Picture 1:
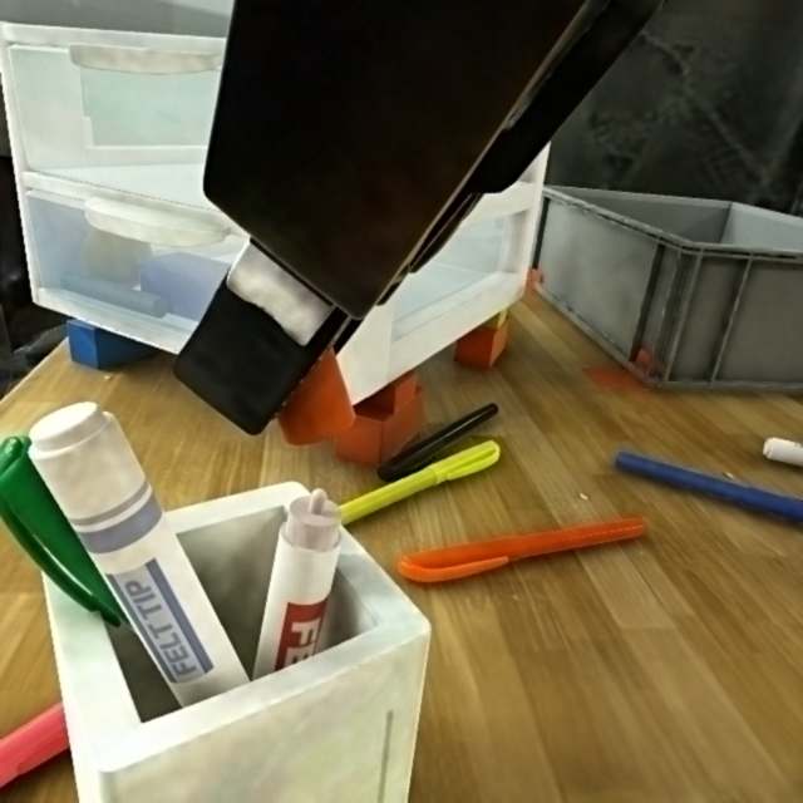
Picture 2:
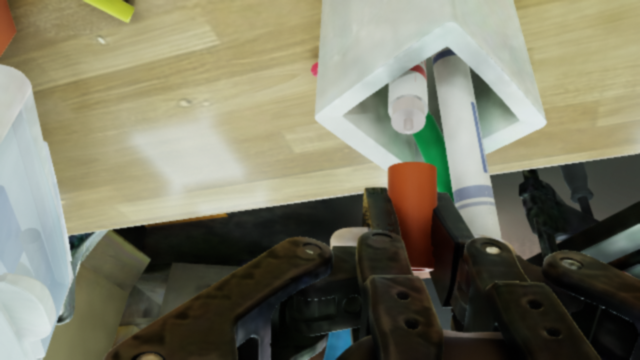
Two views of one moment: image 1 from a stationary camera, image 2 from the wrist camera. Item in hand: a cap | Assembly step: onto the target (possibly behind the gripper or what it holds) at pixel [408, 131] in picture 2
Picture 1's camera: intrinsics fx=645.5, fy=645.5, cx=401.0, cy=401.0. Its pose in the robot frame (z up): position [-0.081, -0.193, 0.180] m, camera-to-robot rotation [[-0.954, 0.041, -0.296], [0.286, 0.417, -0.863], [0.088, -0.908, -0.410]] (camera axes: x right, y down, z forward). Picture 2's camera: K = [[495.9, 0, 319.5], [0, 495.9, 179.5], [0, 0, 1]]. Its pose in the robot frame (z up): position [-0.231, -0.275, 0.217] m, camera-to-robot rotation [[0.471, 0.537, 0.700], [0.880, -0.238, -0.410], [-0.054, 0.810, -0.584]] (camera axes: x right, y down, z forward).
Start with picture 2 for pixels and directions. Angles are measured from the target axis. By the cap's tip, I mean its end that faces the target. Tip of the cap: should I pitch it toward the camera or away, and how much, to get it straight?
Away, 21°

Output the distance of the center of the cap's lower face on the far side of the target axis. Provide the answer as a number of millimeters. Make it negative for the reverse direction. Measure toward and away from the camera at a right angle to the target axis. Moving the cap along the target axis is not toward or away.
0.3
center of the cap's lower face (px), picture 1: [320, 428]
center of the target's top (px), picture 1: [319, 490]
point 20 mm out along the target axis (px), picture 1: [322, 409]
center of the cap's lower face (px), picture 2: [411, 168]
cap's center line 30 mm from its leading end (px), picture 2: [412, 260]
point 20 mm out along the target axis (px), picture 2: [411, 178]
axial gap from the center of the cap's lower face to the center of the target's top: 15.8 mm
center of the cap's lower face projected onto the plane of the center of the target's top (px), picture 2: [409, 132]
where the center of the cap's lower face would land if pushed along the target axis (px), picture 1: [317, 491]
